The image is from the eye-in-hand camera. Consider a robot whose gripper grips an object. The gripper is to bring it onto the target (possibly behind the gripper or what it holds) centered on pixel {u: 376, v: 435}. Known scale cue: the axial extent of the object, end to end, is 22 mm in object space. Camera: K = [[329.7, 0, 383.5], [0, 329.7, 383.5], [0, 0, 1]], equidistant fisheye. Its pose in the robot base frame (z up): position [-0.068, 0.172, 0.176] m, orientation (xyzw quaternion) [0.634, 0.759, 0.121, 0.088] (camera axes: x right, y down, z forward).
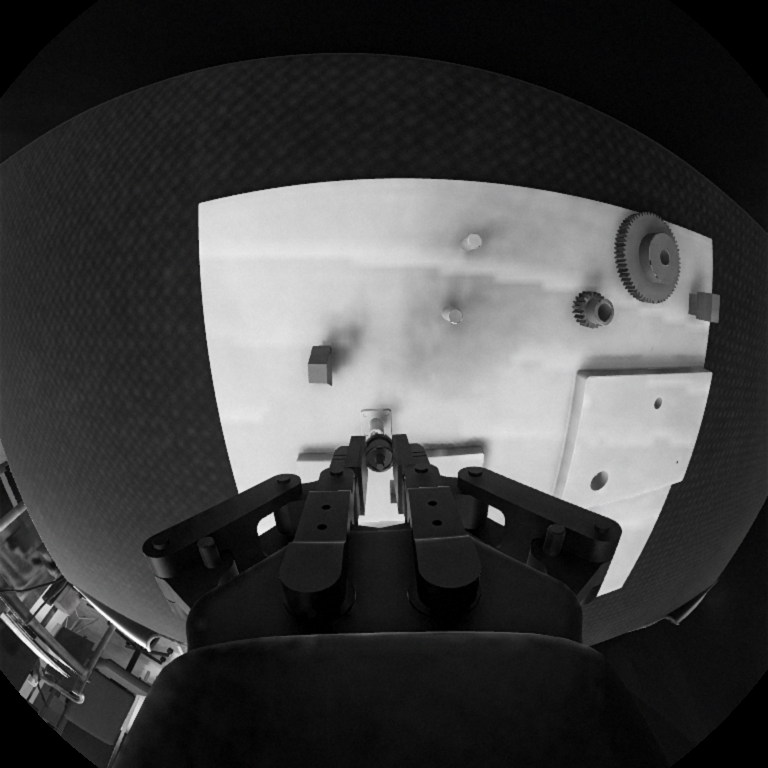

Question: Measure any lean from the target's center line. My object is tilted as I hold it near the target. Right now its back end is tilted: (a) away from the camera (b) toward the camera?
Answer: b
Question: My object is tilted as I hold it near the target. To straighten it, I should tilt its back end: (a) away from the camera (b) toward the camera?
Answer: a
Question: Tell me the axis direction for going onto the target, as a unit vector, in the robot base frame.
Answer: [0.00, 0.00, -1.00]
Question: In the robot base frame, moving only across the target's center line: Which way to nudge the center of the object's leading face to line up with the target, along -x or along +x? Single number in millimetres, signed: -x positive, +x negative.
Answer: -2.1
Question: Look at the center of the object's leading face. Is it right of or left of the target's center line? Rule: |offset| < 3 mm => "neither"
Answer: neither
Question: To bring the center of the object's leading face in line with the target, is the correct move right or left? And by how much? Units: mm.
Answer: 1.5 mm left
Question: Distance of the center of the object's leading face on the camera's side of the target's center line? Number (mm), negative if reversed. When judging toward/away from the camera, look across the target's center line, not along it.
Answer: 1.9
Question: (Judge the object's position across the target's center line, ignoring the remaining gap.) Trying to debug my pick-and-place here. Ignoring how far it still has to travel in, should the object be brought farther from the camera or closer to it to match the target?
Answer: Farther
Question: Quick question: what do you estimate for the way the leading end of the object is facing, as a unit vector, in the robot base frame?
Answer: [0.07, 0.01, -1.00]
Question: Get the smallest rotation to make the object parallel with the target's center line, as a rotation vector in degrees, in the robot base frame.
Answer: [-1, 4, 0]
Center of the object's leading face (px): (379, 446)
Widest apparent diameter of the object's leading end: 29 px
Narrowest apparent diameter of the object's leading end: 26 px
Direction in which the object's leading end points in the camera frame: [-0.02, -0.22, 0.97]
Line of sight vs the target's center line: 26°
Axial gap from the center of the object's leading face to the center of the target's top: 17.0 mm
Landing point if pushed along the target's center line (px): (379, 432)
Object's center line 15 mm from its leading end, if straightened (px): (379, 462)
